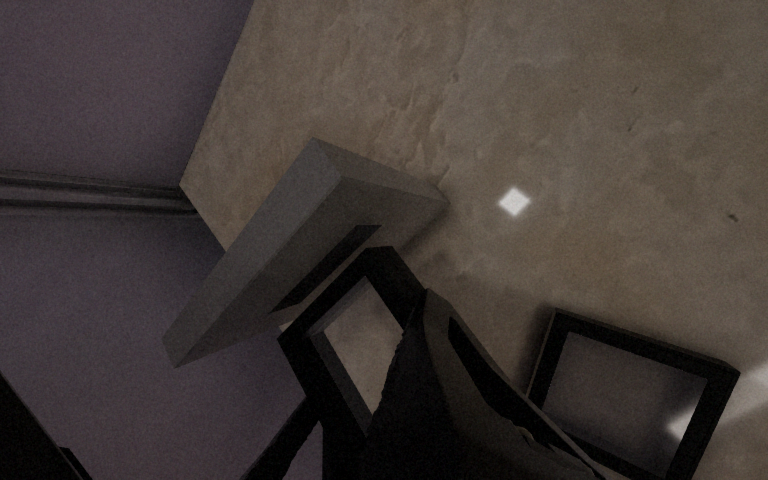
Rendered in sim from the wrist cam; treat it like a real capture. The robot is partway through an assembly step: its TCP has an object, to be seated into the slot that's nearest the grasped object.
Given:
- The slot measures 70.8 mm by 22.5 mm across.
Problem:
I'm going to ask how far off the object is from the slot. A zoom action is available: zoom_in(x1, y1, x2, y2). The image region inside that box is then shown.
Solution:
zoom_in(190, 160, 470, 440)
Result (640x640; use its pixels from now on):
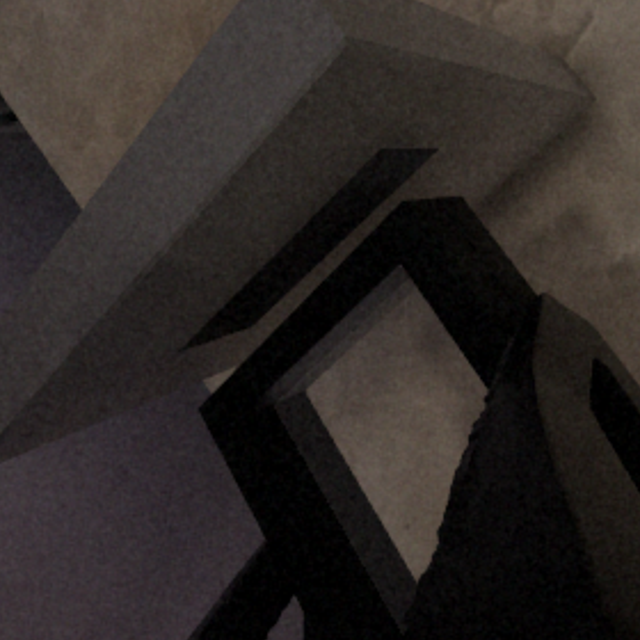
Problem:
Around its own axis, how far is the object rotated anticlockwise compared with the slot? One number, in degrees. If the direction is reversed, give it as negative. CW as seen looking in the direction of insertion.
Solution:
0
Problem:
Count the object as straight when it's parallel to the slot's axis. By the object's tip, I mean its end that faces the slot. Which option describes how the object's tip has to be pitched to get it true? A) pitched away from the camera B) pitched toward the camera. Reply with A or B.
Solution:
B
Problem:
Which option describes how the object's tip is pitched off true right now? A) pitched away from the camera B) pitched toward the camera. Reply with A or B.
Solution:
A
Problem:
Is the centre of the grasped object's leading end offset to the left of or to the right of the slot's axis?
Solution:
left
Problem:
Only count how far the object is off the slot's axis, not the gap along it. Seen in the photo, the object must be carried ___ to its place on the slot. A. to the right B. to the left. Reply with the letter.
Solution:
A
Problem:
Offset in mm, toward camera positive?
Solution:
2.7 mm
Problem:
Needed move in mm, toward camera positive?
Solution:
-2.7 mm
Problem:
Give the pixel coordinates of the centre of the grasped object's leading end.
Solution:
(324, 304)
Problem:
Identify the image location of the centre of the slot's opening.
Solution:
(304, 253)
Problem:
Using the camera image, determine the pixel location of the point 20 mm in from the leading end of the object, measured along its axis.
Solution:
(377, 387)
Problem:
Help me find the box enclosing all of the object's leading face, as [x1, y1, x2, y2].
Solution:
[195, 193, 462, 408]
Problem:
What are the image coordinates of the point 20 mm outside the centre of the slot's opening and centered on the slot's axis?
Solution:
(354, 331)
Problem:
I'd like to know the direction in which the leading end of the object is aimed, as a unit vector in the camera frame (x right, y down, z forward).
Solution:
[-0.57, -0.76, 0.31]
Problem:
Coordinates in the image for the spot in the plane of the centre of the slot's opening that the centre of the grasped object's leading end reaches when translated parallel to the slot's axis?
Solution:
(294, 255)
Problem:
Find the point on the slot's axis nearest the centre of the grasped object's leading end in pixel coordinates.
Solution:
(334, 301)
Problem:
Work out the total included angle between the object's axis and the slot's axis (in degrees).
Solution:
3
